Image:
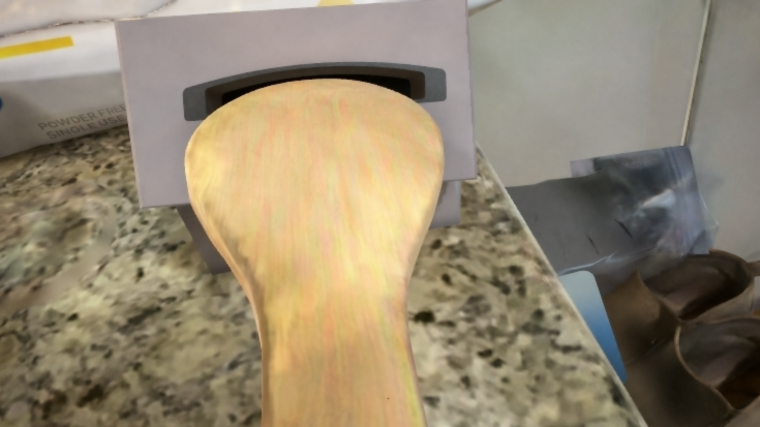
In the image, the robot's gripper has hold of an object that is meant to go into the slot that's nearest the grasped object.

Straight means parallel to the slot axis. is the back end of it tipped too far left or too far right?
right
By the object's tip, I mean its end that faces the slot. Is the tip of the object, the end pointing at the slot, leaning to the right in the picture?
No
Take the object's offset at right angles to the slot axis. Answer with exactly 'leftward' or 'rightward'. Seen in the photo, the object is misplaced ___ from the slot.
leftward
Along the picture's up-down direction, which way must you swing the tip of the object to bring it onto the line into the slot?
Downward
